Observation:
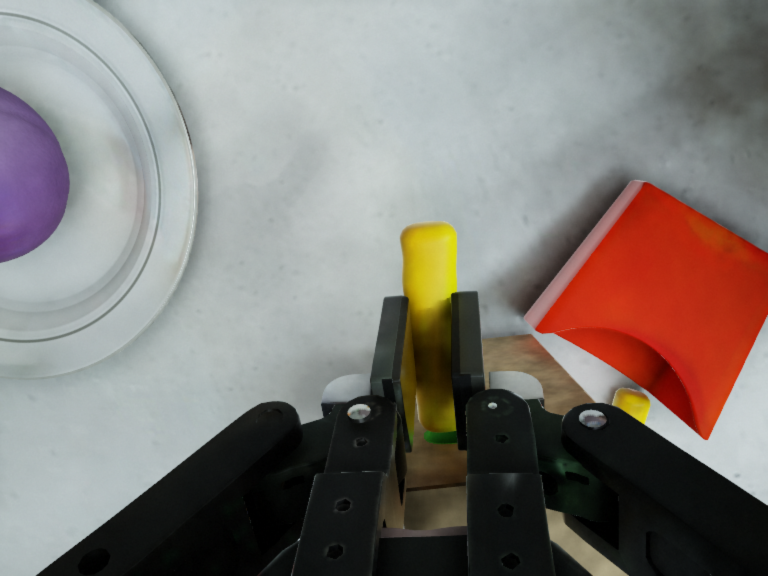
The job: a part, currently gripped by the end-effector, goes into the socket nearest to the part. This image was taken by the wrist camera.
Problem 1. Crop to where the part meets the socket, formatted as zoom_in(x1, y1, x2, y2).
zoom_in(310, 230, 550, 470)
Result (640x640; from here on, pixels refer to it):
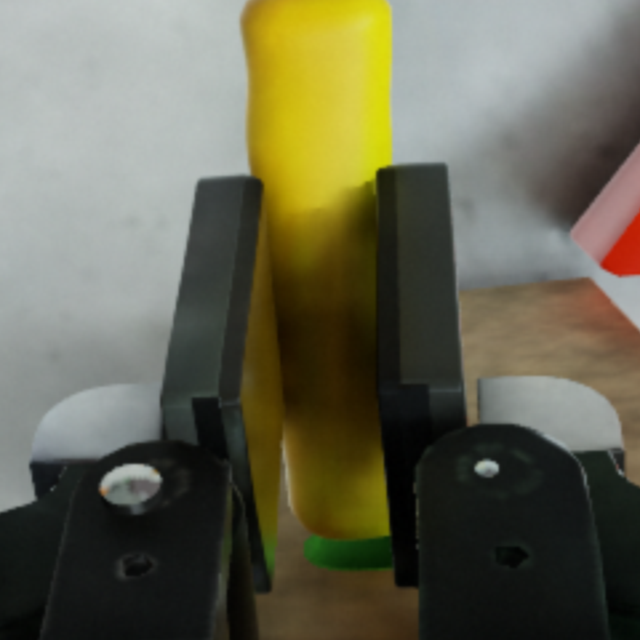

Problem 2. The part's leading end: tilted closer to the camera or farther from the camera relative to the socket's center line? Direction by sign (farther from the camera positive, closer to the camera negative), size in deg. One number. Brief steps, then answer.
If it were straight, the part would be seen about 68° from end-on
It's seen about 65° from end-on
Its tail end leans 68 - 65 = 3° closer to the camera, so its leading end points farther from the camera
Answer: 3

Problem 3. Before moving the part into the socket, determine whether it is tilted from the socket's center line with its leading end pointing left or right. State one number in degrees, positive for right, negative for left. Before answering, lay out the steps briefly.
Leading end at (360, 525)
50 mm back along its center line: (315, 26)
If it were straight, that would be at (312, 22)
The difference has a component of 3.1 px right
At about 10.74 px/mm, that's 3.1 / 10.74 = 0.3 mm
Its tail end leans asin(0.3 / 50) = 0° that way
Answer: 0

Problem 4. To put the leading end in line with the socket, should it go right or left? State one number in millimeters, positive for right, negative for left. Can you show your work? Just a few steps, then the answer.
Leading end at (360, 525), socket at (385, 543)
Gap along the axis ≈ 2.3 mm
Pushed straight in, it lands at (362, 547)
Its miss has a component of 22.9 px left
Scale that way ≈ 10.13 px/mm
Offset = 22.9 / 10.13 = 2.3 mm
Answer: 2.3

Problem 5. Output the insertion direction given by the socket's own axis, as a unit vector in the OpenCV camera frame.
[0.11, 0.98, 0.17]

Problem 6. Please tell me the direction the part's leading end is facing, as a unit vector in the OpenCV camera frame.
[0.10, 0.97, 0.22]
